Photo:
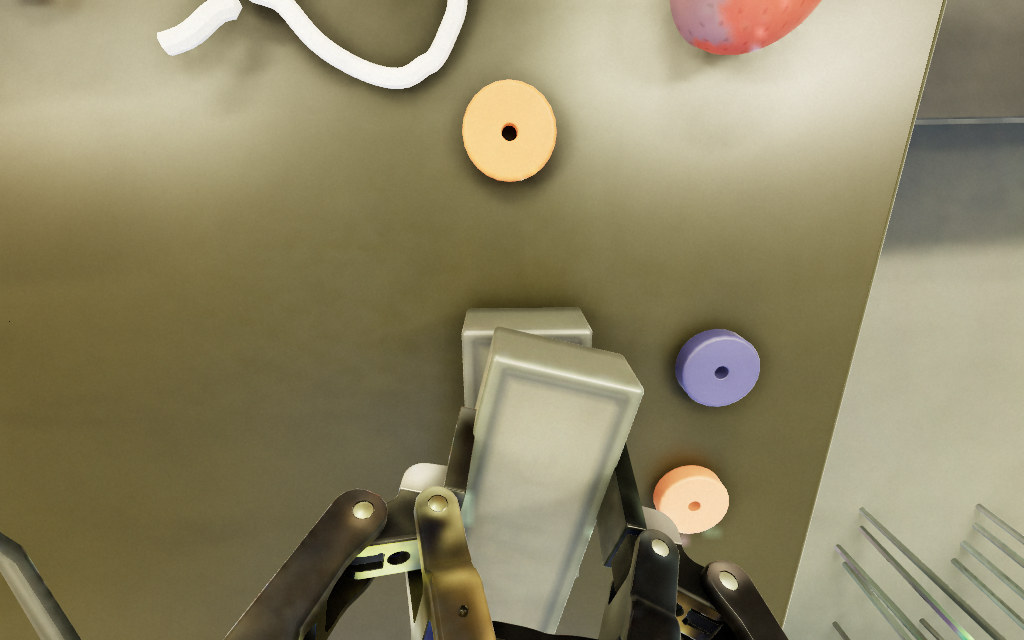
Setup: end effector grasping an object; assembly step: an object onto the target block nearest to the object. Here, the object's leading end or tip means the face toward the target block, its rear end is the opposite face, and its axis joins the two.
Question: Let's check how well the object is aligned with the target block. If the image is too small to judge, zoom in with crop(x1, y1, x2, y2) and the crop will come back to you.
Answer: crop(300, 100, 840, 640)
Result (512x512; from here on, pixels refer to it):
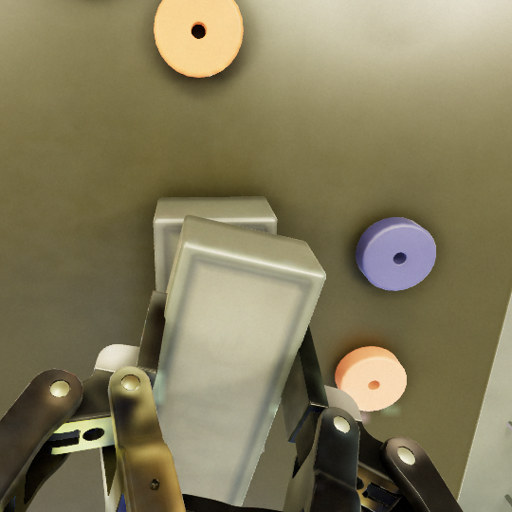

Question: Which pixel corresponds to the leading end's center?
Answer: (208, 356)

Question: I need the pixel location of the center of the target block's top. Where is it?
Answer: (214, 349)

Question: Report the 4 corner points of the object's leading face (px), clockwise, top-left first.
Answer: (185, 212), (307, 240), (227, 471), (126, 452)

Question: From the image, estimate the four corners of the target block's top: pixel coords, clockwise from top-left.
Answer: (152, 218), (278, 217), (265, 455), (162, 457)

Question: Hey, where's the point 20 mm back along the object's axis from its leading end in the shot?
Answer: (209, 387)

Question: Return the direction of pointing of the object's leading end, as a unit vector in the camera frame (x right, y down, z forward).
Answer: [0.00, -0.31, 0.95]

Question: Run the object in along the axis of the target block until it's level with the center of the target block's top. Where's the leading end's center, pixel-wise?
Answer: (208, 351)

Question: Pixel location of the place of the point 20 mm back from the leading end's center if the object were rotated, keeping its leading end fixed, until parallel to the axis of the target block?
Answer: (210, 388)

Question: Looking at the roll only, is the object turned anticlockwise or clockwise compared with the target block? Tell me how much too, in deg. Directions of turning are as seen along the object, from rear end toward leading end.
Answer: 14° clockwise

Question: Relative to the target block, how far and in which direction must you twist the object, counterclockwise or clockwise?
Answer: Twist it 14° counterclockwise.

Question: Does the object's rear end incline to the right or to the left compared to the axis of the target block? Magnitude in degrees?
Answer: 1° left

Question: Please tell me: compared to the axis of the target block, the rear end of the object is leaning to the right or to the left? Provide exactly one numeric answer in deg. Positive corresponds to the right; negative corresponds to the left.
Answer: -1
